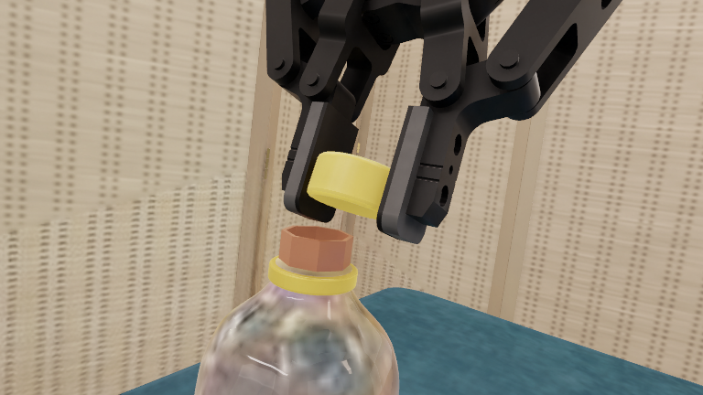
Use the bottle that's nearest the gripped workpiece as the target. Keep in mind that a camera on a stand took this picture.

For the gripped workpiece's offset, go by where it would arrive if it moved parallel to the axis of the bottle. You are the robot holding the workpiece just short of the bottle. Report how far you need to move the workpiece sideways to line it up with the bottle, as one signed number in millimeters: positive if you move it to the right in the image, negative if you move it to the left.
-9.3 mm

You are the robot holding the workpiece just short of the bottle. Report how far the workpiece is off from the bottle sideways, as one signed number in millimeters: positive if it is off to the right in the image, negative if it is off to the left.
+9.3 mm

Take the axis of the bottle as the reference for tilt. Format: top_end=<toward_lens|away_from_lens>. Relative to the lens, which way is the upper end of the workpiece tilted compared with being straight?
top_end=away_from_lens

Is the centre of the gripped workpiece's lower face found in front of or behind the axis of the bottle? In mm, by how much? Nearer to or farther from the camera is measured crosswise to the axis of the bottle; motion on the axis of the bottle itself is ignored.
6.8 mm in front

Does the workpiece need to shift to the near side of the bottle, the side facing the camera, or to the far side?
far

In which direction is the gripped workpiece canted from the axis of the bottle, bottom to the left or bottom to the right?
Left

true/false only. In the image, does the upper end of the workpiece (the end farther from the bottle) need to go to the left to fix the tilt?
true

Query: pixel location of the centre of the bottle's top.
(317,232)

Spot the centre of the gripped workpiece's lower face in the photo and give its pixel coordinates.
(349,208)

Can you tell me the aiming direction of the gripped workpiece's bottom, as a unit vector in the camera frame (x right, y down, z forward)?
[-0.30, 0.94, -0.15]

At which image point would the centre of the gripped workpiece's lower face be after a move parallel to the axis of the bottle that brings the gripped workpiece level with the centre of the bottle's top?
(345,240)

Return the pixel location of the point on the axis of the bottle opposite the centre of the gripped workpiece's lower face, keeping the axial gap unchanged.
(321,201)
